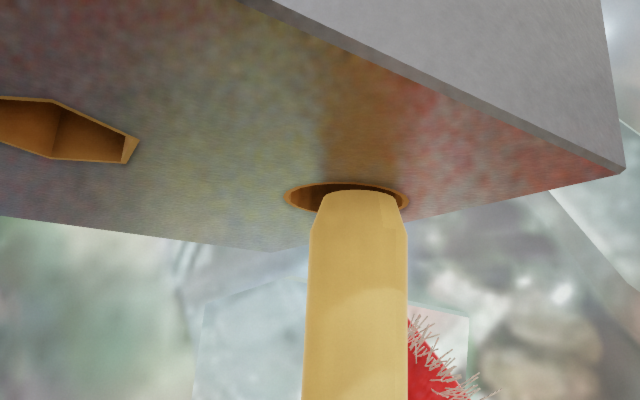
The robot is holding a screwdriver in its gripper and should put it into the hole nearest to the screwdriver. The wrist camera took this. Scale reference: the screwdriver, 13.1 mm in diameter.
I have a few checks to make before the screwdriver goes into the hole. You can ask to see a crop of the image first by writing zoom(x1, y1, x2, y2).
zoom(150, 10, 540, 400)
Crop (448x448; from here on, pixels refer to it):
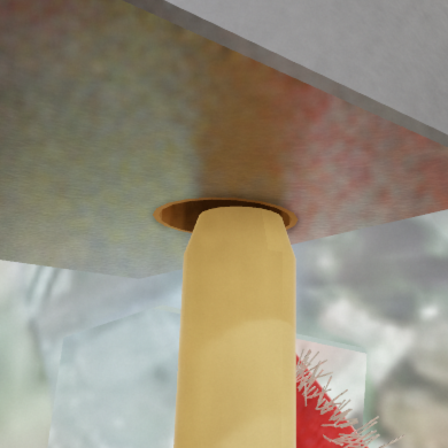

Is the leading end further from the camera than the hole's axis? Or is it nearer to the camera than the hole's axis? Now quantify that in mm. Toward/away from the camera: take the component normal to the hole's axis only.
nearer, 4.4 mm

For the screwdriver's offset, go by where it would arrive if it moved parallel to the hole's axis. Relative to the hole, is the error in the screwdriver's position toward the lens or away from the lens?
Toward the lens

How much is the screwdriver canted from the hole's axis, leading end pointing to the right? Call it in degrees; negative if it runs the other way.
0

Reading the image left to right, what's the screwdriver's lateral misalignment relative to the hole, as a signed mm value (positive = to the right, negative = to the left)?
+1.9 mm

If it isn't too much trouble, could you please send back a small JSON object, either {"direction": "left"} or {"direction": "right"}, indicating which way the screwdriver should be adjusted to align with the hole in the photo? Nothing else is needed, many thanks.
{"direction": "left"}

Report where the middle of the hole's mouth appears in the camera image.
(224, 219)

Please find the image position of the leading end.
(240, 218)

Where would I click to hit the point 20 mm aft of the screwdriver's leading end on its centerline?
(235, 392)

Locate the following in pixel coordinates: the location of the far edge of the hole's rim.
(225, 235)

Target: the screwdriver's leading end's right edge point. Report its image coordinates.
(285, 219)

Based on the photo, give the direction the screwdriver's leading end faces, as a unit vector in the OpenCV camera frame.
[0.05, -0.96, 0.26]

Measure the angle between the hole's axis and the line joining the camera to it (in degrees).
74 deg

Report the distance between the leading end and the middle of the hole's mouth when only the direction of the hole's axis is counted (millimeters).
0.9 mm

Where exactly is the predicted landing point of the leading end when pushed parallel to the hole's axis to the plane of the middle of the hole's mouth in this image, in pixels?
(240, 210)
